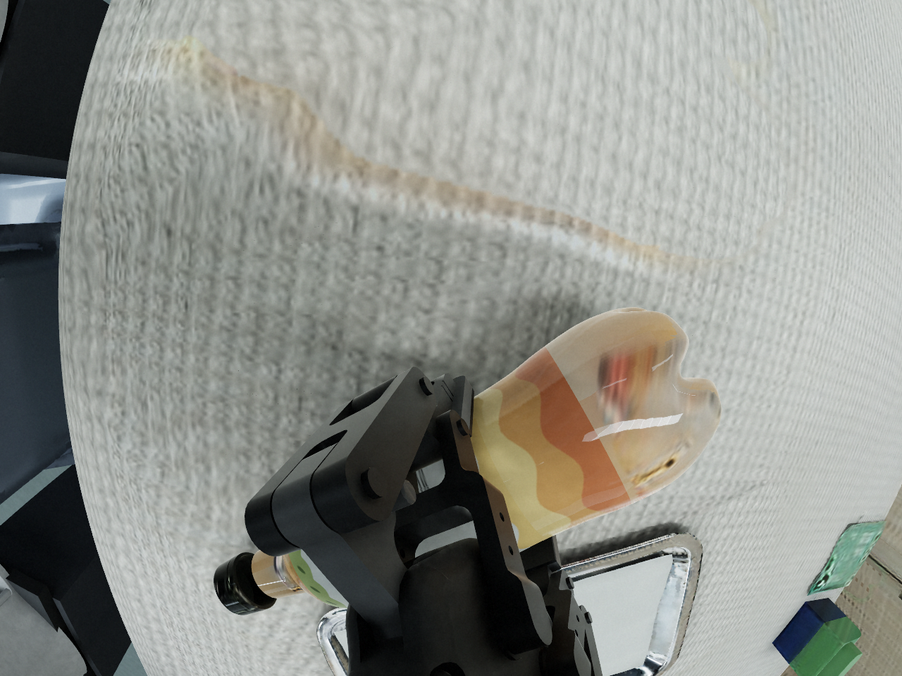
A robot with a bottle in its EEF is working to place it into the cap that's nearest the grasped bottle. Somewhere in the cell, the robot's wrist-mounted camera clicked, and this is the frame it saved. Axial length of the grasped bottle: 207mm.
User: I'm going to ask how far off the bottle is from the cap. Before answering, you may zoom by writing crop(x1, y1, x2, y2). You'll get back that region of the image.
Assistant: crop(200, 520, 340, 660)
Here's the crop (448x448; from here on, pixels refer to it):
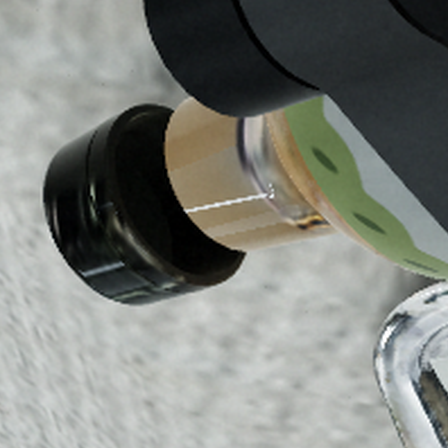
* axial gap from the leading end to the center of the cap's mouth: 12.6 mm
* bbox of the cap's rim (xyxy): [115, 111, 244, 275]
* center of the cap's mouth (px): (181,193)
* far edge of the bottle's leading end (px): (278,150)
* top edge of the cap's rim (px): (141,112)
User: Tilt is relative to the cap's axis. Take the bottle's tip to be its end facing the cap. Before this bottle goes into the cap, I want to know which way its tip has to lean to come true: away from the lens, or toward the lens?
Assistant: Toward the lens
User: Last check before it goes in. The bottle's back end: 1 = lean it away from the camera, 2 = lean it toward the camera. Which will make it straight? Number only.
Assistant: 1
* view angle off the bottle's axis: 46 degrees
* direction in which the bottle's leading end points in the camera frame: [-0.85, 0.51, 0.15]
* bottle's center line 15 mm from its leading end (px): (295,147)
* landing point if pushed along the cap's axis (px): (174,195)
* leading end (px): (229,171)
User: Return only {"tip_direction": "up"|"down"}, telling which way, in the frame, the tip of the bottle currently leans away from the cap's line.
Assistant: {"tip_direction": "up"}
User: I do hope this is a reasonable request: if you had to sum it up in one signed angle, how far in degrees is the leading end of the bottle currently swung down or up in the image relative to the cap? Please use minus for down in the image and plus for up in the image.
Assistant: +2°
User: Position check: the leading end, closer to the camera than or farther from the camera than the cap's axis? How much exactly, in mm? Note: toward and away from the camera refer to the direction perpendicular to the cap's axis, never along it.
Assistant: 1.9 mm closer
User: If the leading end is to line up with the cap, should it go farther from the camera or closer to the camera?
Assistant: farther
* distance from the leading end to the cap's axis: 1.9 mm
